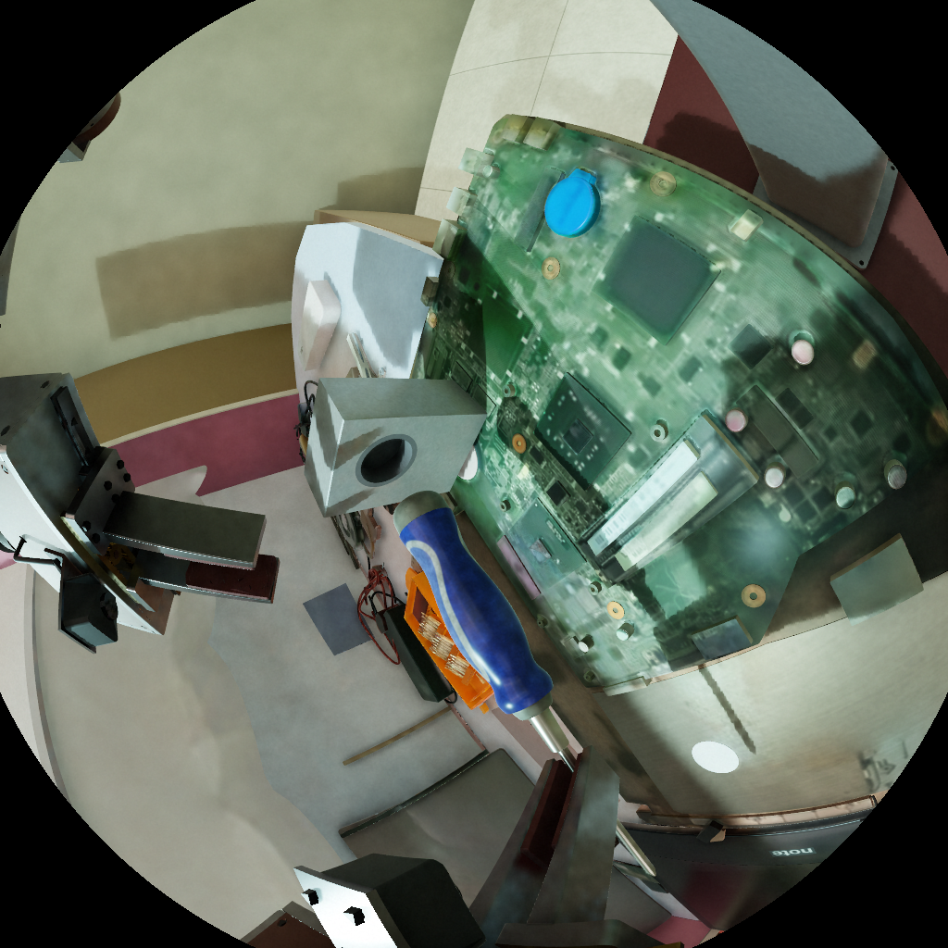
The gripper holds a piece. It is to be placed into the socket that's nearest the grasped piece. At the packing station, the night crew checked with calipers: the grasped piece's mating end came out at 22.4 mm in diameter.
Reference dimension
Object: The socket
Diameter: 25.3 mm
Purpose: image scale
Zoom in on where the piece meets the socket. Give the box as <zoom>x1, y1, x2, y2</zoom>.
<zoom>310, 370, 600, 660</zoom>
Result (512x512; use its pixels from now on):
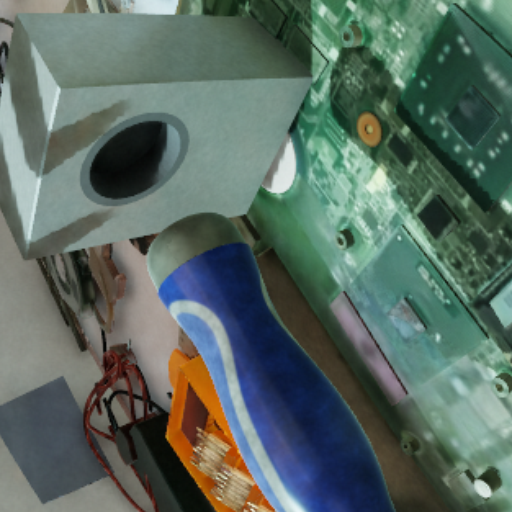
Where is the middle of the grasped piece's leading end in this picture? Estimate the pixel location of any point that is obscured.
[181, 228]
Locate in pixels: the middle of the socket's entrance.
[136, 161]
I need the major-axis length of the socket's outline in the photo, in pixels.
102
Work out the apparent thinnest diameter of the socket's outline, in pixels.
63
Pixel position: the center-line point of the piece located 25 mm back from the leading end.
[232, 322]
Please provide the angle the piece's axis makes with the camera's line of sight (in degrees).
66
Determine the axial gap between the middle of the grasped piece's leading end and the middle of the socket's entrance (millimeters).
23
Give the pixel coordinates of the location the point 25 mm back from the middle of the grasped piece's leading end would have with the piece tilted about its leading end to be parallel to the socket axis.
[240, 312]
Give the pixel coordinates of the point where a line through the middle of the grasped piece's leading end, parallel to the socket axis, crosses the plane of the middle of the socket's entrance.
[135, 161]
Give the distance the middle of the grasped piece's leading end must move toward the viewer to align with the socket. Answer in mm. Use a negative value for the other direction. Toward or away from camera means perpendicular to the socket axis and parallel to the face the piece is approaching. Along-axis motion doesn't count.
0
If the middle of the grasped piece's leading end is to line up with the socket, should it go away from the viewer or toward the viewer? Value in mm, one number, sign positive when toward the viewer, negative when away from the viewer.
0
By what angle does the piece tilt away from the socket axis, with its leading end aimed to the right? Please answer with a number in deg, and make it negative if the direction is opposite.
6
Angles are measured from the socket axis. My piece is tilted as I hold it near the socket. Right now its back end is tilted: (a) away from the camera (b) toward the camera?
a
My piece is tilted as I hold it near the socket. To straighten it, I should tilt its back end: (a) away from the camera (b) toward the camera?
b
